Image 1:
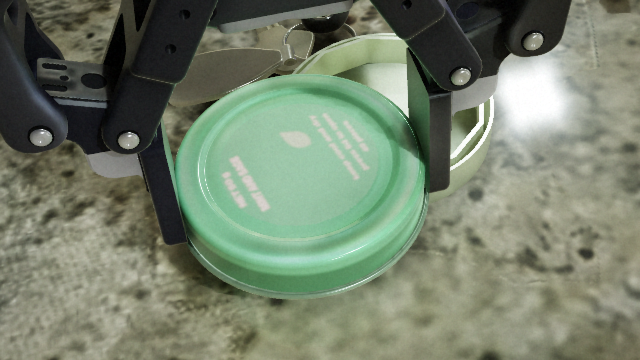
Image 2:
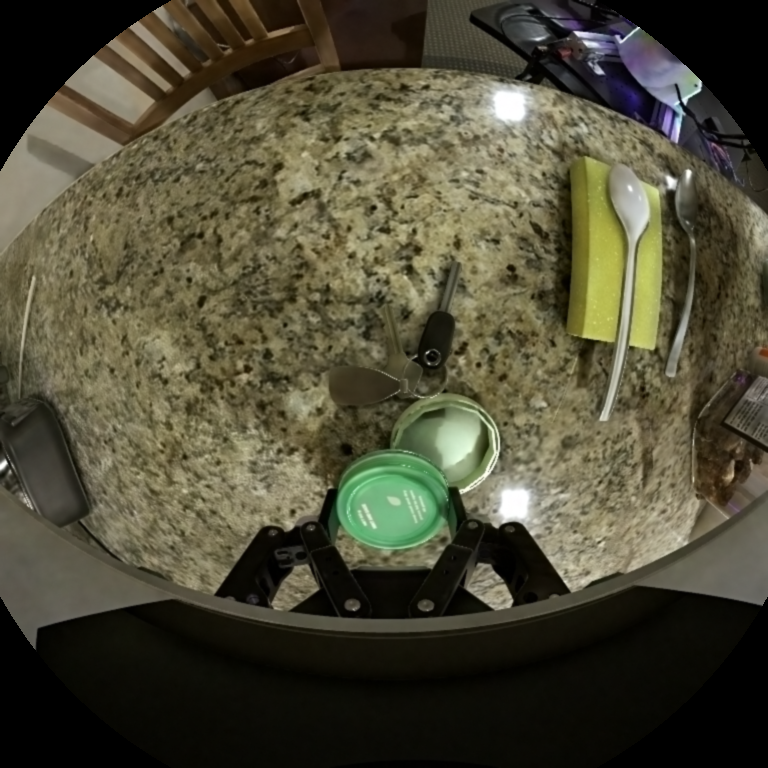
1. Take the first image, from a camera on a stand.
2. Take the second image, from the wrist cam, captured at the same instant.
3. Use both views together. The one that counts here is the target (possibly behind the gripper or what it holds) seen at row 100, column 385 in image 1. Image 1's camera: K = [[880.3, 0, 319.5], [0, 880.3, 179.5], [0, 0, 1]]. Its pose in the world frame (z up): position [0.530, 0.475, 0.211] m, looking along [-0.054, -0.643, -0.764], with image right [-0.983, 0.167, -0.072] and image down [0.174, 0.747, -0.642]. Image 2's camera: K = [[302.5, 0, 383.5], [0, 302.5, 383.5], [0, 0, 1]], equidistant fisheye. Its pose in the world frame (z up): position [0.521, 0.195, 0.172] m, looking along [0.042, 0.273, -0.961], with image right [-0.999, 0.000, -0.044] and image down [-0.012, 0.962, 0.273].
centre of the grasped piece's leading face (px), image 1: (302, 192)
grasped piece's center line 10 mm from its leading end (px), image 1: (299, 169)
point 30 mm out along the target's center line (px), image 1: (383, 26)
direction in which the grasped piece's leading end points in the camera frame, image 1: [0.05, 0.63, 0.77]
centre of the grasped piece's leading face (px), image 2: (393, 497)
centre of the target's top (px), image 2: (446, 453)
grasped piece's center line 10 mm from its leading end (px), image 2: (393, 507)
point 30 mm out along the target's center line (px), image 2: (454, 481)
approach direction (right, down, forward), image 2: [0.04, -0.27, 0.96]
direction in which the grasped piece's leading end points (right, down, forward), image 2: [0.03, -0.29, 0.96]
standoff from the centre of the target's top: 1.4 mm
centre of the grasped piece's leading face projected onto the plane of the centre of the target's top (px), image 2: (393, 496)
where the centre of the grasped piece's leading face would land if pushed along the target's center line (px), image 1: (302, 195)
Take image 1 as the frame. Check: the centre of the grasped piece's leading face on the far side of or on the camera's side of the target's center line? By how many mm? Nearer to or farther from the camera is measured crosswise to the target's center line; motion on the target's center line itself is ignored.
35.7 mm to the camera's side
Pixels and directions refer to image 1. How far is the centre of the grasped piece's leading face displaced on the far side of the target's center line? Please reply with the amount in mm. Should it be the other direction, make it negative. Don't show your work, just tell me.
-35.7
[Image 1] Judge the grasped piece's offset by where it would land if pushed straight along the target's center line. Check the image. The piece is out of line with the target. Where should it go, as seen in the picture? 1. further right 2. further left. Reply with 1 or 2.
1
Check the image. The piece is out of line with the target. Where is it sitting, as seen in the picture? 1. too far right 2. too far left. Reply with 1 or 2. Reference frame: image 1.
2
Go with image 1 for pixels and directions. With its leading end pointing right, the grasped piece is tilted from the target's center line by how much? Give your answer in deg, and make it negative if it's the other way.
-1
